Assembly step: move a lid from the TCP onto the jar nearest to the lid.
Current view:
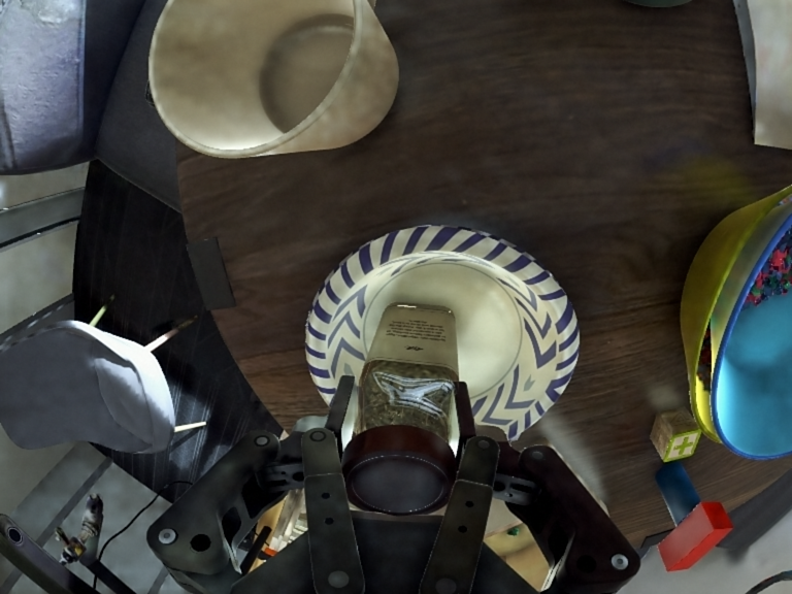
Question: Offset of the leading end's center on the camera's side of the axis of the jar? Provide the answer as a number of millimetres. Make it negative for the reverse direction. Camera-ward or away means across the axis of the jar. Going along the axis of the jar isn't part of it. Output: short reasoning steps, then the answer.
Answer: Leading end at [398, 463], jar at [400, 452]
Gap along the axis ≈ 6.2 mm
Pushed straight on, it lands at [400, 451]
Its miss has a component of 0.9 px towards the camera
Scale that way ≈ 1.74 px/mm
Offset = 0.9 / 1.74 = 0.5 mm
So: 0.5
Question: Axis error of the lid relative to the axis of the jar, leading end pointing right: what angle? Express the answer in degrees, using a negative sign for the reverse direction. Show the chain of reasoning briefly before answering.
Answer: Leading end at [398, 463]
10 mm back along its center line: [397, 483]
If it were straight, that would be at [395, 482]
The difference has a component of 2.0 px right
At about 2.8 px/mm, that's 2.0 / 2.8 = 0.7 mm
Its rear end leans asin(0.7 / 10) = 4° that way, so its leading end points left
So: -4
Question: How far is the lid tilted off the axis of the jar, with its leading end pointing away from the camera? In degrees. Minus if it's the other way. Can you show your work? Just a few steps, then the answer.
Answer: If it were straight, the lid would be seen about 48° from end-on
It's seen about 50° from end-on
Its rear end leans 50 - 48 = 2° away from the camera, so its leading end points towards the camera
So: -2
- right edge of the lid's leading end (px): [455, 467]
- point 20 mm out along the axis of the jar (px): [393, 491]
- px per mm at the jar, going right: 2.6
